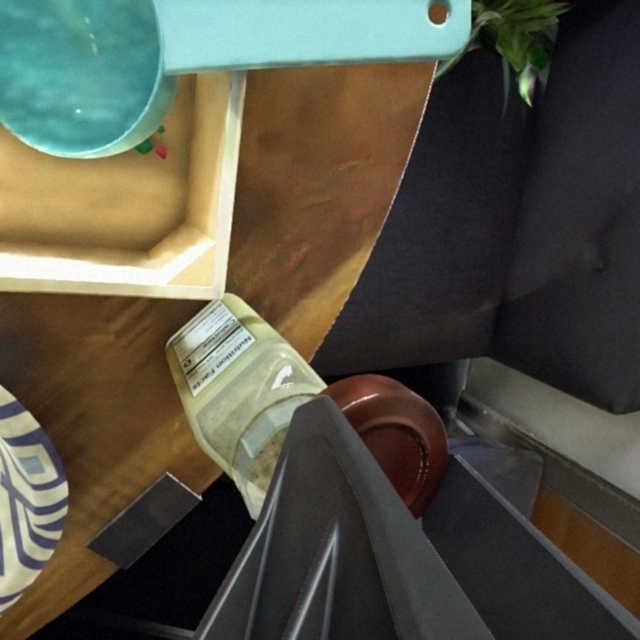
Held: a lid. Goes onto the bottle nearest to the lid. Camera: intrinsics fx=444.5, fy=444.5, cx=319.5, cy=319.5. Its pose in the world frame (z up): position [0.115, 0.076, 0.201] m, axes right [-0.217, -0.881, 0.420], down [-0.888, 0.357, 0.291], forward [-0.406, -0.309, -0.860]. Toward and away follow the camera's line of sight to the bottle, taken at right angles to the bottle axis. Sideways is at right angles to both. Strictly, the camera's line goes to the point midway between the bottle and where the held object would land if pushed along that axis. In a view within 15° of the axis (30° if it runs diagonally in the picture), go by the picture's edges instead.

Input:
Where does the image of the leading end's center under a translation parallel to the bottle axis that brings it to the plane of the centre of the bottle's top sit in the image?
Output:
[344, 438]
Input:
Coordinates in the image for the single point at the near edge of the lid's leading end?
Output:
[314, 395]
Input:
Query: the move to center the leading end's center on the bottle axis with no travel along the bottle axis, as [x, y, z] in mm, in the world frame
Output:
[-5.0, 12.7, 0.0]
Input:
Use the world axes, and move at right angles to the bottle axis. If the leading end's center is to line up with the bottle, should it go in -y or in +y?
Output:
+y
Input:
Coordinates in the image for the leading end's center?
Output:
[355, 451]
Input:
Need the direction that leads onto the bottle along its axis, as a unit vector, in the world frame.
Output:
[0.00, 0.00, -1.00]
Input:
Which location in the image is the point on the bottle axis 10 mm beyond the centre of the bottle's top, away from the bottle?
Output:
[324, 494]
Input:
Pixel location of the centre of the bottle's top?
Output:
[309, 472]
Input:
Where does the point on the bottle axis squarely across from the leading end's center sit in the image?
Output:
[318, 486]
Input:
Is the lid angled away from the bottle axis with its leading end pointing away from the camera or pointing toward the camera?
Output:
away
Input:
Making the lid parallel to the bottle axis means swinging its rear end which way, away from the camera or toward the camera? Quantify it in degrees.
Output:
away, 3.7°
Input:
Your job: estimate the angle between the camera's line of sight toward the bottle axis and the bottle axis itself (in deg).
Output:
43.2°
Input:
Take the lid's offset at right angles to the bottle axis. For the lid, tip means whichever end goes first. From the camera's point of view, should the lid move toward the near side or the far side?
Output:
Toward the far side.
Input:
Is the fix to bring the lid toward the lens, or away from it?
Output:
Away from the lens, 1 mm.
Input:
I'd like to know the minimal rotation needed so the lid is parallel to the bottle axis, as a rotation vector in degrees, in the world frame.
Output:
[1, -4, 0]
